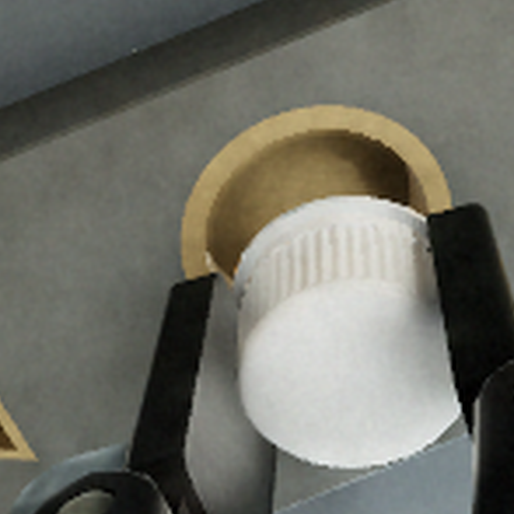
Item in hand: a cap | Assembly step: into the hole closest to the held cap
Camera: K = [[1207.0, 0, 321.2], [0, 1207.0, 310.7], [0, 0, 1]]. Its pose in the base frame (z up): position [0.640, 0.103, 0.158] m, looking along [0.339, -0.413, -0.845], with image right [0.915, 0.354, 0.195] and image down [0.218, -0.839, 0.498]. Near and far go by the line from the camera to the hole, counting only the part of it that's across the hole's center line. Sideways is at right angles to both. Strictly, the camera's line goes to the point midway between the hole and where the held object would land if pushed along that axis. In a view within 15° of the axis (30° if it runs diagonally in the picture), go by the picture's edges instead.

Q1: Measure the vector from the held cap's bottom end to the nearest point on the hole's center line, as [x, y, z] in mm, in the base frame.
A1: [0.6, -1.4, 0.0]
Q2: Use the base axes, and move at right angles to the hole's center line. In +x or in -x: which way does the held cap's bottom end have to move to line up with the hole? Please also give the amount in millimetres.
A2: +x, 0.6 mm
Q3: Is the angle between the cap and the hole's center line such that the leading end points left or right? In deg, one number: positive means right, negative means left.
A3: 11
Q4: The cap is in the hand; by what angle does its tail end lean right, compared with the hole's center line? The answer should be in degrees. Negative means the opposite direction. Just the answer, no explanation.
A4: -11
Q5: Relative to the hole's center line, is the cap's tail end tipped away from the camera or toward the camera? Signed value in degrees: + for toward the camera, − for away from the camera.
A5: -2
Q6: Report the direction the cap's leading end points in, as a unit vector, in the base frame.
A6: [0.12, 0.15, -0.98]
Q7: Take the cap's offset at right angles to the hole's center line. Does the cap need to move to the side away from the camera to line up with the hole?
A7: Yes
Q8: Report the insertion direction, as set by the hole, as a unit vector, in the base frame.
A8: [0.00, 0.00, -1.00]
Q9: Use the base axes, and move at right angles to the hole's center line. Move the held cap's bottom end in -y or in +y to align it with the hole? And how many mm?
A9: -y, 1.4 mm
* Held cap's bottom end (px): [348, 295]
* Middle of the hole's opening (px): [319, 237]
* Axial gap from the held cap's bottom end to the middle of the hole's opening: 18.3 mm
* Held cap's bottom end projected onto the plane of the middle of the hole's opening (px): [318, 226]
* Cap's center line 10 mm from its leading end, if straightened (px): [367, 339]
